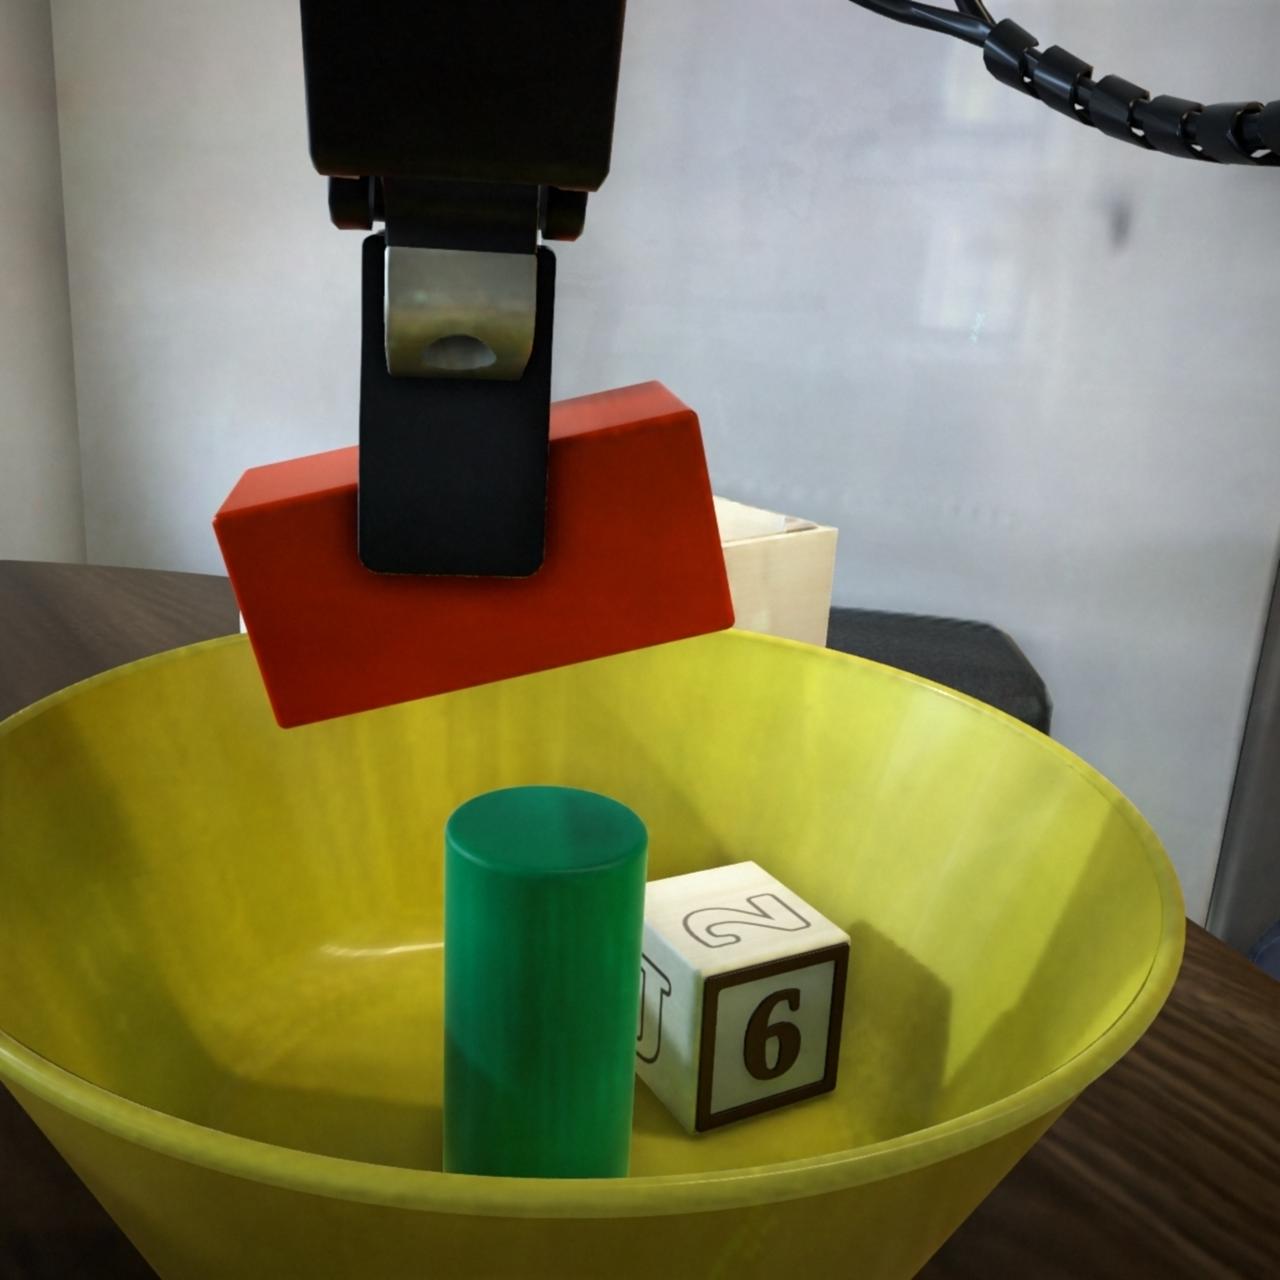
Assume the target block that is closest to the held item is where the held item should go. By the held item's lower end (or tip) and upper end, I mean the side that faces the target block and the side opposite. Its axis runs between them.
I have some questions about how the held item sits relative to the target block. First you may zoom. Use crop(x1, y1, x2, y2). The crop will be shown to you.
crop(300, 270, 970, 940)
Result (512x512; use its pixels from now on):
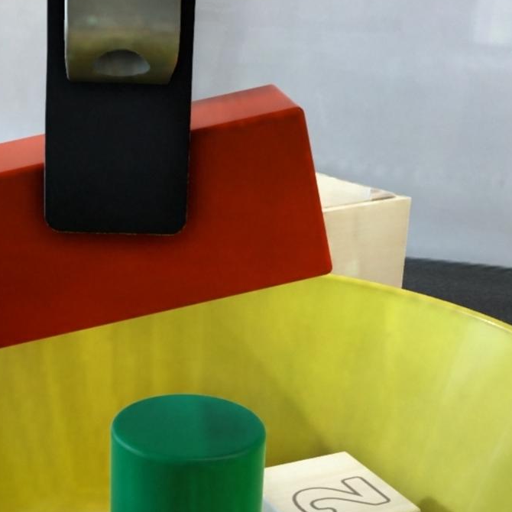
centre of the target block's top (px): (189, 423)
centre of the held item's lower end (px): (158, 289)
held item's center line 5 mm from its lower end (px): (151, 263)
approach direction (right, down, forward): [-0.06, 0.95, 0.30]
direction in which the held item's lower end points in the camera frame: [0.19, 0.92, 0.34]
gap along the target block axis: 24.4 mm
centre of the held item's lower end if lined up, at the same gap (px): (195, 298)
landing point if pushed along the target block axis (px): (153, 412)
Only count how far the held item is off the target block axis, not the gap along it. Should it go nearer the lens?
Yes
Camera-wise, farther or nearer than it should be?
Farther
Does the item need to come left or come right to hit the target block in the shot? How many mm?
Right, 6.7 mm
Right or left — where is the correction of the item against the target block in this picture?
Right
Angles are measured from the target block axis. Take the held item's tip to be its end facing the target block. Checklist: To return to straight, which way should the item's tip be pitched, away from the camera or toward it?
The tip should be pitched 1.9° toward the camera.
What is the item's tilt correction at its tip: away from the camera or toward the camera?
The tip needs 1.9° toward the camera.
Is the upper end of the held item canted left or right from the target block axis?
left
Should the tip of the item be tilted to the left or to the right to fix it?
The tip should be tilted to the left.
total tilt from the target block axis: 14.7°
